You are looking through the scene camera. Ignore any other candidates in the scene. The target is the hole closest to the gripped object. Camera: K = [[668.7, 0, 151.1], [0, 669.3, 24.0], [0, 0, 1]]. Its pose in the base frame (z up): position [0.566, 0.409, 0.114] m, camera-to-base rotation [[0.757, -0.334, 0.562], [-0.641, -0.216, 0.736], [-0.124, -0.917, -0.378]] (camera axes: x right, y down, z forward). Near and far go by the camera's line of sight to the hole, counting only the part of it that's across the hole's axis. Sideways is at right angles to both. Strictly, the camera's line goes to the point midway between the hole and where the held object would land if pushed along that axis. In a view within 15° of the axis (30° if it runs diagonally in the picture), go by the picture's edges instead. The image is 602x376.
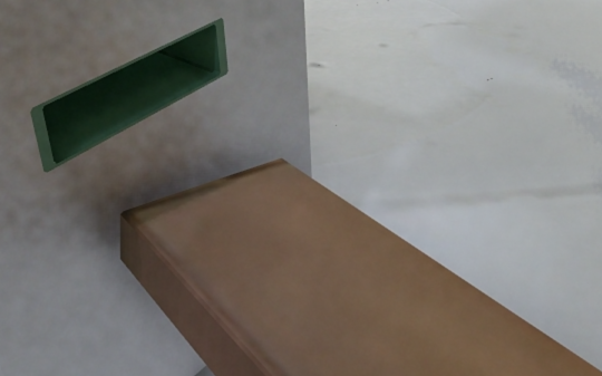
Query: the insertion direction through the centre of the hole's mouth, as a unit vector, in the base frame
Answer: [0.00, 1.00, 0.00]
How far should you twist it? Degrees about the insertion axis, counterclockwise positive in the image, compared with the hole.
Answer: +9.5
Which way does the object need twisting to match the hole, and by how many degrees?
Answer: Counterclockwise, 9.5°
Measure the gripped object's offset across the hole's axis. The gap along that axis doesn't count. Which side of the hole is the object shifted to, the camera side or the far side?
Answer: The far side, 21.6 mm.
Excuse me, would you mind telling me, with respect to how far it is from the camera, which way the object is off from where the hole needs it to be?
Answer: Too far from the camera
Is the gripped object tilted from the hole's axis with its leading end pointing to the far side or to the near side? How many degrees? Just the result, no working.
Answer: 7.1 degrees to the far side
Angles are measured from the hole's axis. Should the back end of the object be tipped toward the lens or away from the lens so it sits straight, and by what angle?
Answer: Away from the lens, 7.1°
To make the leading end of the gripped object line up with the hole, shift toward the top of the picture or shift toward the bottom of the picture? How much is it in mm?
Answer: 11.6 mm up
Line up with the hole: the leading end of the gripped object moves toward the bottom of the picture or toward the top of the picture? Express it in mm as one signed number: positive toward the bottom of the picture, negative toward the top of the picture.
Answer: -11.6
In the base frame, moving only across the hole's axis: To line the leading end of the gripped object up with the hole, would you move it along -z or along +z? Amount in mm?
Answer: 23.6 mm +z
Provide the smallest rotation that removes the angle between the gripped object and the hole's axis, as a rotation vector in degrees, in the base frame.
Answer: [0, 0, 10]
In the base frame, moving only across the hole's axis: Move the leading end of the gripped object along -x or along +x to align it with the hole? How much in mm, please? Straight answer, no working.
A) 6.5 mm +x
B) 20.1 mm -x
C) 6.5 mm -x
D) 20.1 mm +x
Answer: C
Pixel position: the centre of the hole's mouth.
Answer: [141, 89]
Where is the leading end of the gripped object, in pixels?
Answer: [203, 202]
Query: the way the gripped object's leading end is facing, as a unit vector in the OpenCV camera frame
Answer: [-0.50, -0.27, 0.82]
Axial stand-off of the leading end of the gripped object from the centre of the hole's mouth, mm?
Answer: 4.3 mm
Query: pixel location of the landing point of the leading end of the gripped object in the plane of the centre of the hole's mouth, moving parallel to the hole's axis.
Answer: [186, 192]
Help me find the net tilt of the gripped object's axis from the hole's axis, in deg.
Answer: 10.2
